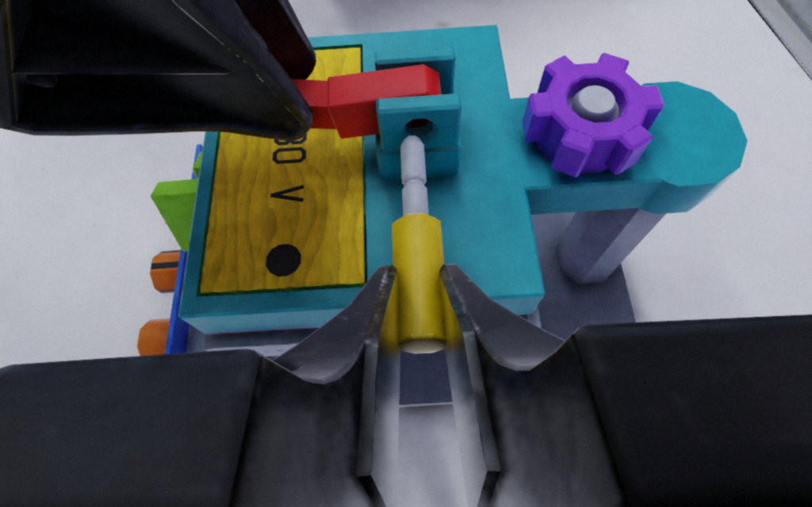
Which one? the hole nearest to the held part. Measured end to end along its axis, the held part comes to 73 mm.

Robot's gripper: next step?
Swing the held part's rear end 2.7° away from the camera, pivoting on its leading end. Shift the held part 3 mm right. Then guide it straight in.

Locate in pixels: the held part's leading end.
[411, 139]

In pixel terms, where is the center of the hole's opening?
[419, 130]

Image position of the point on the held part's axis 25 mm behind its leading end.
[415, 201]

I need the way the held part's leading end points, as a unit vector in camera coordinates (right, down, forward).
[-0.04, -0.89, 0.45]

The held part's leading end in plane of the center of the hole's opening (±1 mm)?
No

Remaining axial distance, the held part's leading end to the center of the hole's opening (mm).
3 mm

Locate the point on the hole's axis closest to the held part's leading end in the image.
[420, 138]

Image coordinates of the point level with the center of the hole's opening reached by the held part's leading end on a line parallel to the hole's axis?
[411, 131]

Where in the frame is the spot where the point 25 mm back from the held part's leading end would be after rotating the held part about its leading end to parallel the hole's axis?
[415, 203]

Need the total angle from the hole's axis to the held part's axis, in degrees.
2.7
